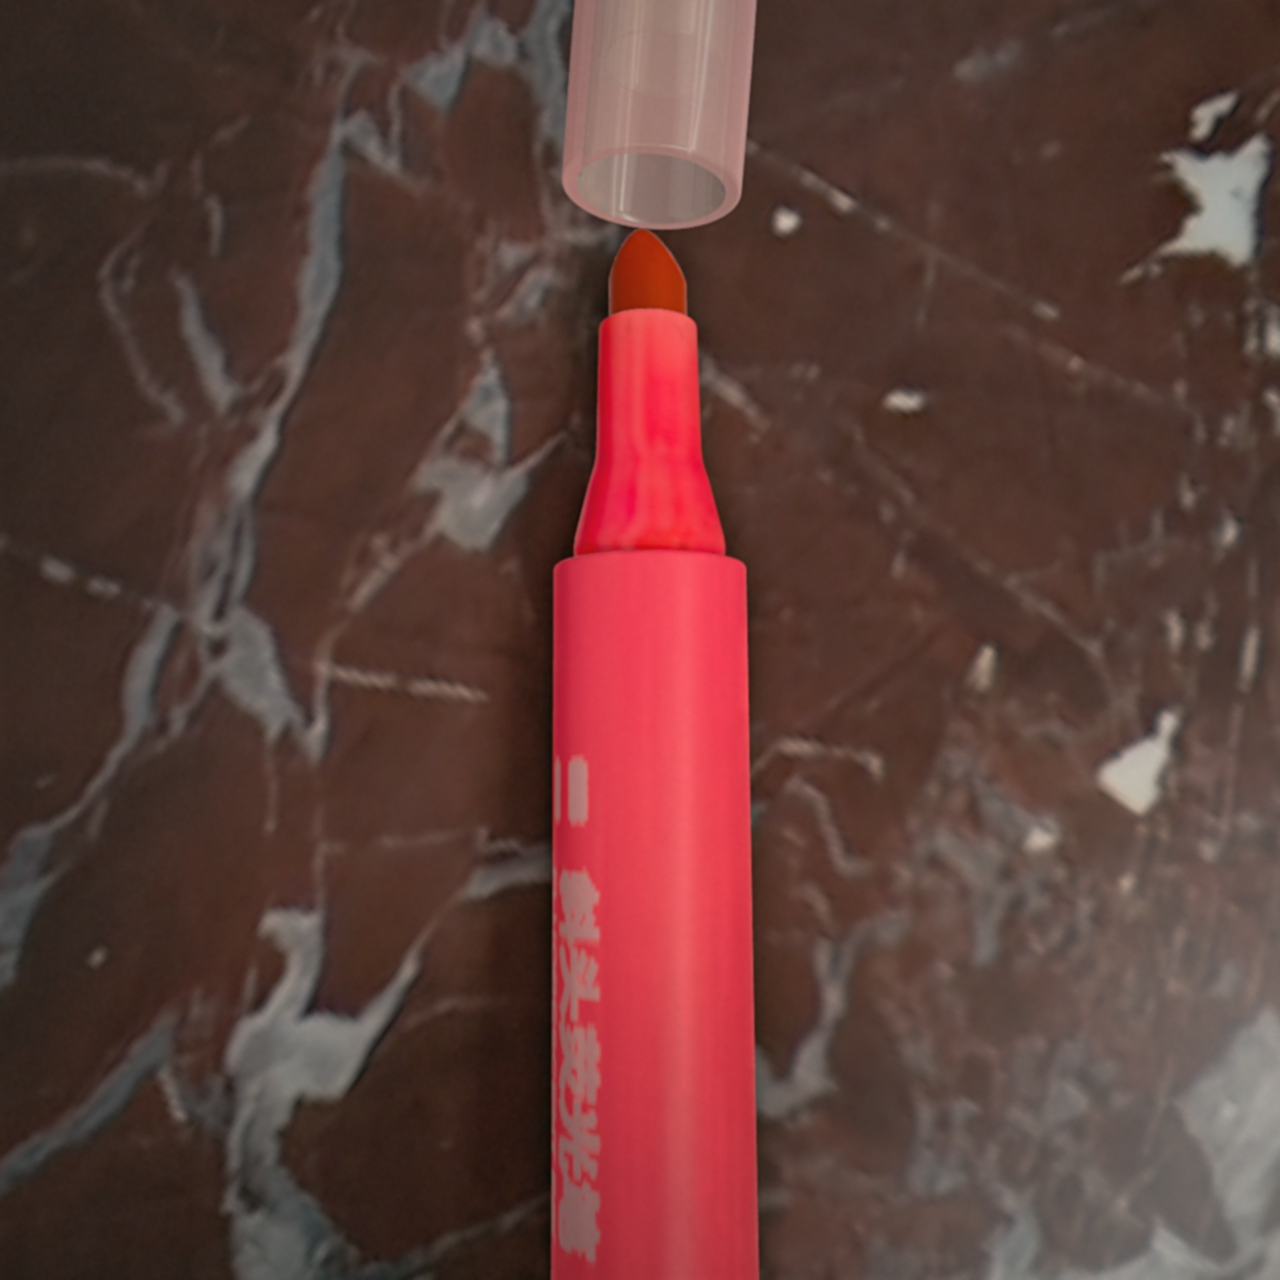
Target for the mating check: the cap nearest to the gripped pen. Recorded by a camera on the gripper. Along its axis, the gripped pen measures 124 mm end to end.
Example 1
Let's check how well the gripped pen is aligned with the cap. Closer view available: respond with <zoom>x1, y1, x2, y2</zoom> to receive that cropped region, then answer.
<zoom>310, 40, 920, 650</zoom>
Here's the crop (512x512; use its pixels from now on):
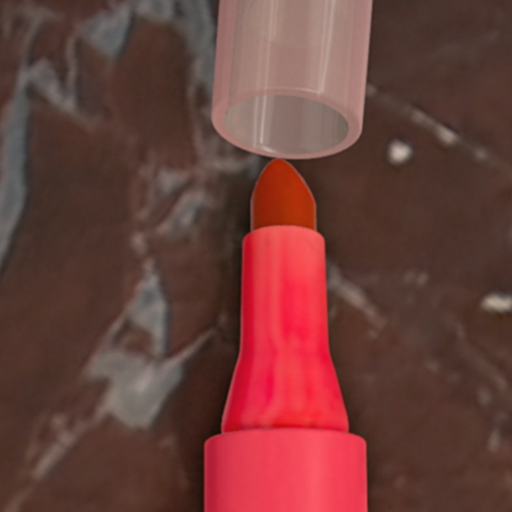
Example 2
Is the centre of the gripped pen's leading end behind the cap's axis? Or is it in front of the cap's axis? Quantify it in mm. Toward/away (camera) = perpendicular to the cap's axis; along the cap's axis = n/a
behind, 0.1 mm
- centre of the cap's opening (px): [286, 126]
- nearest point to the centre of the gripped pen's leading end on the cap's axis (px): [282, 168]
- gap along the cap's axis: 4.1 mm
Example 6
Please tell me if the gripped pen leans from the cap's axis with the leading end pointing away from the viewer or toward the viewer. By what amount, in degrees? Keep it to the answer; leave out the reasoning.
away, 1°
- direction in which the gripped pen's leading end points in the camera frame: [-0.01, -0.99, 0.11]
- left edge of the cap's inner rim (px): [226, 121]
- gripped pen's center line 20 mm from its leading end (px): [284, 375]
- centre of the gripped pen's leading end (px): [283, 168]
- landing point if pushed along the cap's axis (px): [286, 126]
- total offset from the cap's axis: 0.1 mm
